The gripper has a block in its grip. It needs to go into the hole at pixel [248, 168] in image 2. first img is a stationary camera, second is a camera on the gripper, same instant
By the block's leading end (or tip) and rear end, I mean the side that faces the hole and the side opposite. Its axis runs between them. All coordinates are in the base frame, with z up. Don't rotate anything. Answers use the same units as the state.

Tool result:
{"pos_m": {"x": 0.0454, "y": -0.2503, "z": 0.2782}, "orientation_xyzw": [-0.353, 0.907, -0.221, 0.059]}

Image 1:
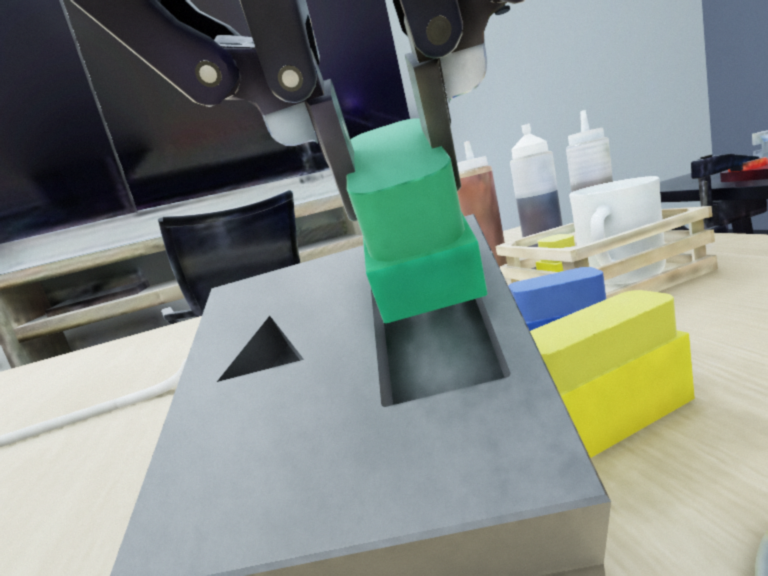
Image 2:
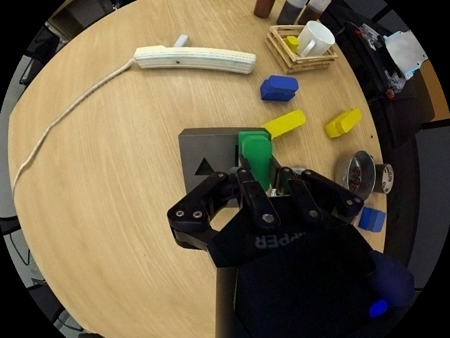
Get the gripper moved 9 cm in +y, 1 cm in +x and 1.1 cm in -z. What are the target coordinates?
{"x": 0.0554, "y": -0.1603, "z": 0.2672}
